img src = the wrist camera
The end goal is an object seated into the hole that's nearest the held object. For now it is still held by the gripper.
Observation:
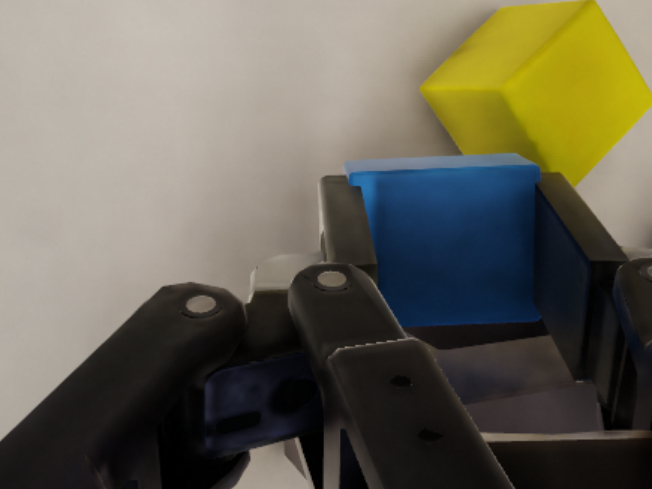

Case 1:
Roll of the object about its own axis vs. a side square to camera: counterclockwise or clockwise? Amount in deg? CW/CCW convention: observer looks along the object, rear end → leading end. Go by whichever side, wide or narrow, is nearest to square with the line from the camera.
counterclockwise, 10 deg
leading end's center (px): [440, 313]

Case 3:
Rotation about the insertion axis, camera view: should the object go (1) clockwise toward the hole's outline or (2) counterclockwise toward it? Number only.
2
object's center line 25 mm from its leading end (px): [437, 185]

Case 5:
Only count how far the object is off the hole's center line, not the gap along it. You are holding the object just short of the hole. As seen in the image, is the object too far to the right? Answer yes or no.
No

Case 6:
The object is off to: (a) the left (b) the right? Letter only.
a
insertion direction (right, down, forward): [0.03, 1.00, 0.05]

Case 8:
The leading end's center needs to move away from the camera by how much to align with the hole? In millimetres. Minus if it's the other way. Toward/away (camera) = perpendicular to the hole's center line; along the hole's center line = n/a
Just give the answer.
24.8

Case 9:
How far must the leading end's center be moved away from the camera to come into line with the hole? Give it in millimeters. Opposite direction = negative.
24.8
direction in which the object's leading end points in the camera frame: [0.04, 0.99, 0.12]
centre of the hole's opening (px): [495, 327]

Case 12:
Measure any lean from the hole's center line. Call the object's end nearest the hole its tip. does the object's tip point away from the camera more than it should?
yes
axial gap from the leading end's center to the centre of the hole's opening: 9.4 mm
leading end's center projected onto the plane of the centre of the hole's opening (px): [441, 361]
